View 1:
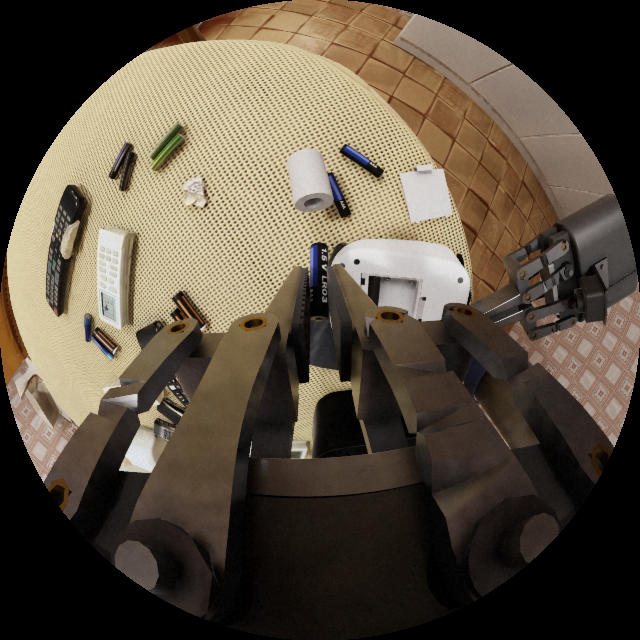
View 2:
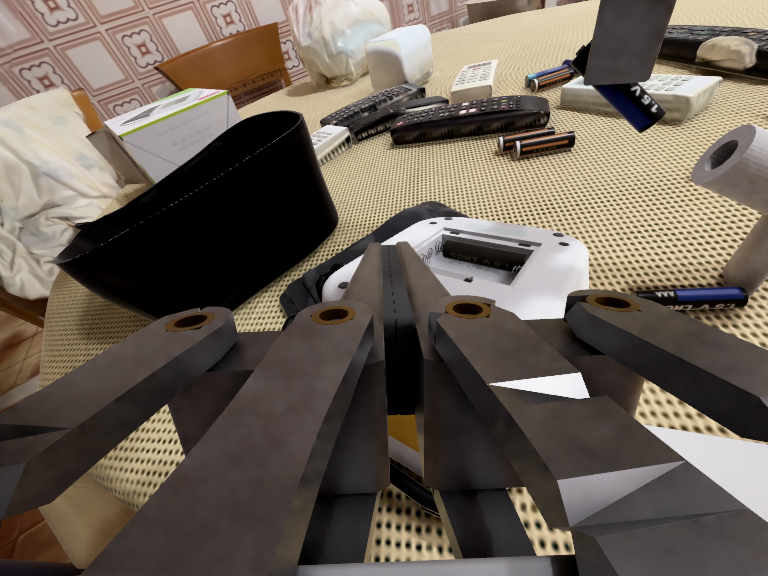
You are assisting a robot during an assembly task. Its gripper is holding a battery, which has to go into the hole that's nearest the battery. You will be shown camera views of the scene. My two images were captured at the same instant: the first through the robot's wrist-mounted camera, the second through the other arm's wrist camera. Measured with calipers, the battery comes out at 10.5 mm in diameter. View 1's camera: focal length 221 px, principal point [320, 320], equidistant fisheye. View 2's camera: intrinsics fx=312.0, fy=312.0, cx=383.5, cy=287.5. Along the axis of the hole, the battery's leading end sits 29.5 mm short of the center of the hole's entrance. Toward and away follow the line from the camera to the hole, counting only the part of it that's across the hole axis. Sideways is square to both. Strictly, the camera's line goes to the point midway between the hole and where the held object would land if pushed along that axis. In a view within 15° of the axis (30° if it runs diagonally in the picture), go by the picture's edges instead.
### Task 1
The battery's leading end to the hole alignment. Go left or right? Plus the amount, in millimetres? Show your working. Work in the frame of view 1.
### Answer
Leading end at [319, 246], hole at [314, 203]
Gap along the axis ≈ 29.5 mm
Pushed straight in, it lands at [310, 203]
Its miss has a component of 3.7 px left
Scale that way ≈ 1.62 px/mm
Offset = 3.7 / 1.62 = 2.3 mm
Answer: 2.3 mm right

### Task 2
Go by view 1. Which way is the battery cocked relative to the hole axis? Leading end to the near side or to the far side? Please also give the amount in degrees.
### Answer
15° to the far side

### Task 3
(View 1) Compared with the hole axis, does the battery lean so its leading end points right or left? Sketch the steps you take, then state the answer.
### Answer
Leading end at [319, 246]
30 mm back along its center line: [319, 294]
If it were straight, that would be at [328, 296]
The difference has a component of 8.6 px left
At about 1.82 px/mm, that's 8.6 / 1.82 = 4.7 mm
Its back end leans asin(4.7 / 30) = 9° that way, so its leading end points right
Answer: right
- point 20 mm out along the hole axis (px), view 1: [320, 231]
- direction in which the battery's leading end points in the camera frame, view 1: [0.00, -0.97, 0.23]
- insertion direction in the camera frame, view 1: [-0.18, -0.98, -0.02]
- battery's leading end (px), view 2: [653, 123]
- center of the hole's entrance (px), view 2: [720, 155]
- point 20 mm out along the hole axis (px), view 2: [674, 135]
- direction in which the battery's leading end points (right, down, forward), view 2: [0.73, 0.68, 0.04]
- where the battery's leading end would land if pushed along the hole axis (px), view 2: [720, 151]

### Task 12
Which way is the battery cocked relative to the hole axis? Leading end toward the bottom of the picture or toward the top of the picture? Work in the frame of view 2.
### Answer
down
